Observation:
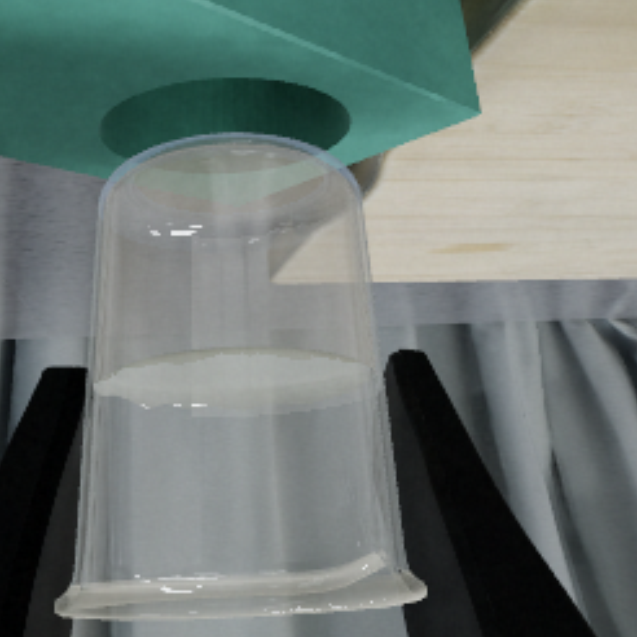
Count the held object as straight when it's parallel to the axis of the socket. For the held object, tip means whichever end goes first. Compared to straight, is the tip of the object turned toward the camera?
No
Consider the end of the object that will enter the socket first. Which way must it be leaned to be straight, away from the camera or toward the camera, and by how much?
Toward the camera, 4.8°
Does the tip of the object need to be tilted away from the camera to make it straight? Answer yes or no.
no
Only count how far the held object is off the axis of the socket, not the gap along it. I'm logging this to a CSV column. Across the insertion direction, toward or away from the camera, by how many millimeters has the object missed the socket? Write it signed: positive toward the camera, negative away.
5
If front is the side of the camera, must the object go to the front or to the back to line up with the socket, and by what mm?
To the back, 5 mm.
